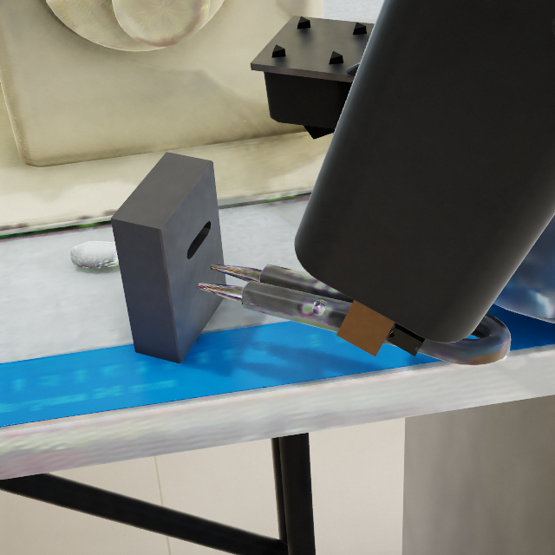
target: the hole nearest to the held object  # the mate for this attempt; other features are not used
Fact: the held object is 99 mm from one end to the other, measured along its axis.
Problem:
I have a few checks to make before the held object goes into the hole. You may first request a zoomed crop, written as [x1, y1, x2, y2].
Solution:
[80, 170, 380, 470]
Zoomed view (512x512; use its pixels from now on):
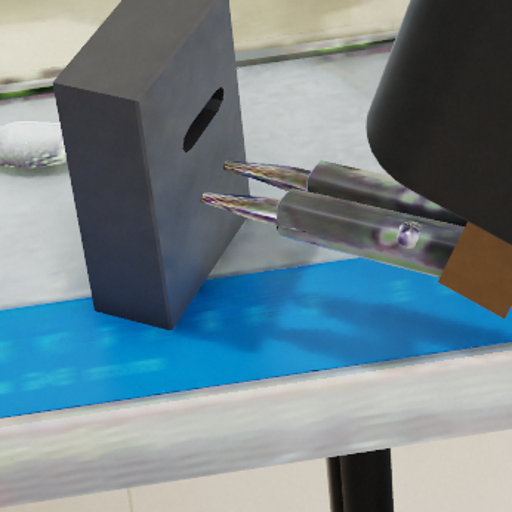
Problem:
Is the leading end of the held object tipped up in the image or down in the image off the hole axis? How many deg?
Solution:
0°
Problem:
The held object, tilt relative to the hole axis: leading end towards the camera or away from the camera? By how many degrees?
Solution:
0°
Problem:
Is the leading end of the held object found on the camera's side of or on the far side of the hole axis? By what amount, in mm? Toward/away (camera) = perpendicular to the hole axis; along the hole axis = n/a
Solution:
5.1 mm to the camera's side
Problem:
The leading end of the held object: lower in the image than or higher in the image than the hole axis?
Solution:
Lower
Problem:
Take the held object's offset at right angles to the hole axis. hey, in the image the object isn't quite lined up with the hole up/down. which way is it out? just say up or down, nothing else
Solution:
down
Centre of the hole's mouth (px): (203, 119)
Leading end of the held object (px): (213, 180)
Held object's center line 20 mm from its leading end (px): (310, 203)
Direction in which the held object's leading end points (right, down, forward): [-0.92, -0.22, 0.32]
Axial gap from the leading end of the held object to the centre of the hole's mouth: 6.8 mm
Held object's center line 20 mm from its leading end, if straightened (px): (310, 202)
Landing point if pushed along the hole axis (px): (180, 172)
